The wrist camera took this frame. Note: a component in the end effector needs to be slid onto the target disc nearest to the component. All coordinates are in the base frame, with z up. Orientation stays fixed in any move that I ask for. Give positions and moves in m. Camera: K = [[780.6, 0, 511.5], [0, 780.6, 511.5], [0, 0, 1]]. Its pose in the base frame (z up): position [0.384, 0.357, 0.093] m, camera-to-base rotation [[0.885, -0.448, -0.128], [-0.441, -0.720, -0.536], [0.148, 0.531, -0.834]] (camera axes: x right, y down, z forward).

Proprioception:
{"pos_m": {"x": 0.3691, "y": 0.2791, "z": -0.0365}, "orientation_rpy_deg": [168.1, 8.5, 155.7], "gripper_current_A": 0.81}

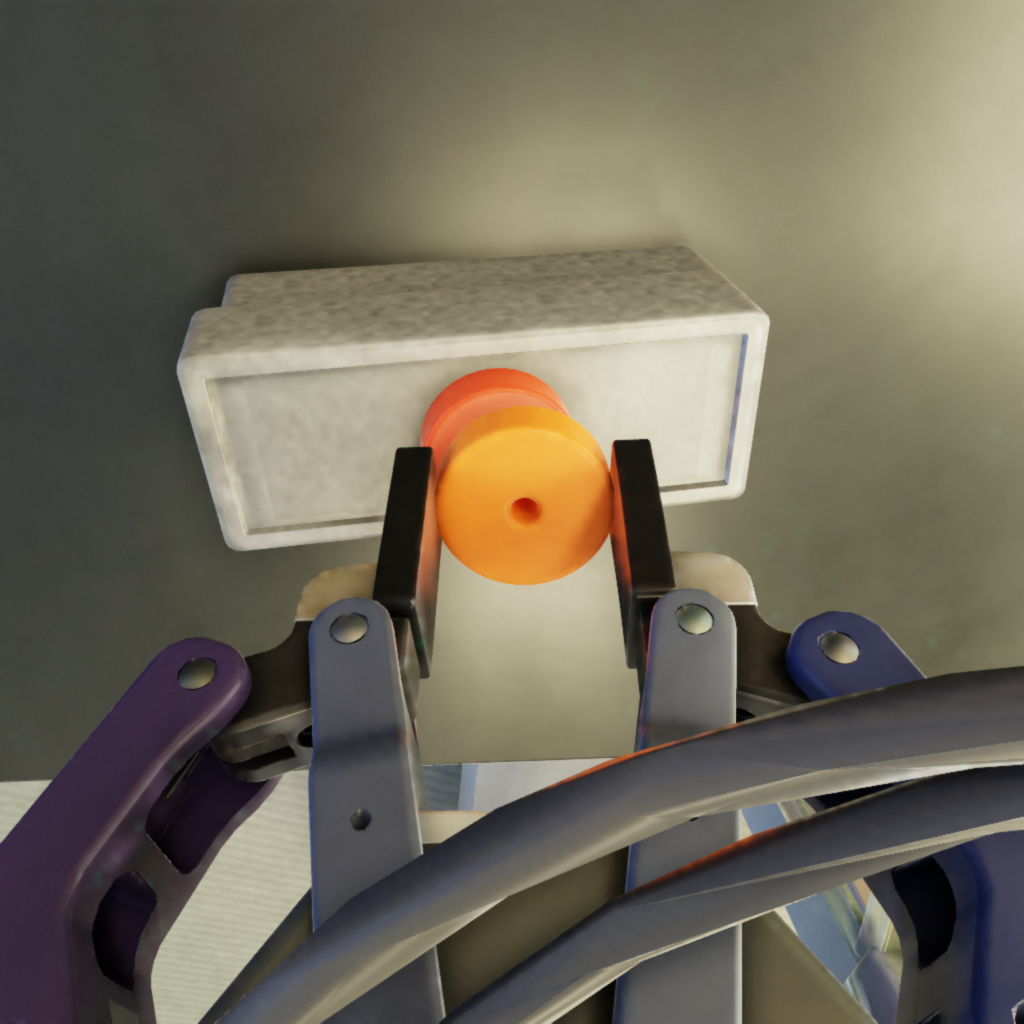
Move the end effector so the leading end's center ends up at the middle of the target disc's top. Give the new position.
{"x": 0.3661, "y": 0.2787, "z": -0.0490}
